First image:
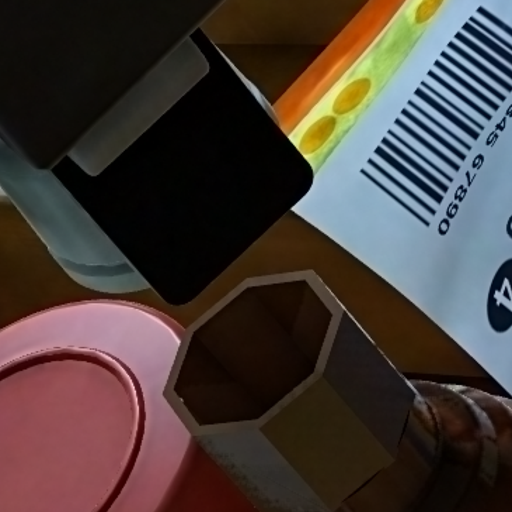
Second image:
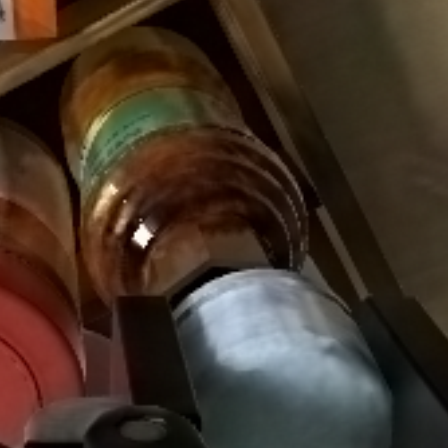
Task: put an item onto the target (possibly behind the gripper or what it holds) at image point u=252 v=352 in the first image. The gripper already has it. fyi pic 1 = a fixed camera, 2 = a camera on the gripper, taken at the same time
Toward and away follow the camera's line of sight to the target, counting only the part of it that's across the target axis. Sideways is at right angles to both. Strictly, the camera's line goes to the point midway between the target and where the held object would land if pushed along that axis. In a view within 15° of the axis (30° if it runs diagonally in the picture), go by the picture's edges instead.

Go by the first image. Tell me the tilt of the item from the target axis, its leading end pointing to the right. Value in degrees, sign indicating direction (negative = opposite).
-0.6
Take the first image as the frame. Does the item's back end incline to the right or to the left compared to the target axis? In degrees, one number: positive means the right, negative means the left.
0.6
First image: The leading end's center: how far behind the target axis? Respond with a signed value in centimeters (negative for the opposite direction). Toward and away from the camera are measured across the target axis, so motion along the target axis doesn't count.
0.0
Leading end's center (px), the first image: [169, 189]
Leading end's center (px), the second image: [257, 366]
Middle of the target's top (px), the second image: [228, 325]
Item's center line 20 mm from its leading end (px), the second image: [286, 435]
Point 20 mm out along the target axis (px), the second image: [250, 382]
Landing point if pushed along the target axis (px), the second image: [229, 297]
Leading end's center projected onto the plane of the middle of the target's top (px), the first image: [283, 322]
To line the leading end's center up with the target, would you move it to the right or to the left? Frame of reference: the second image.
Left
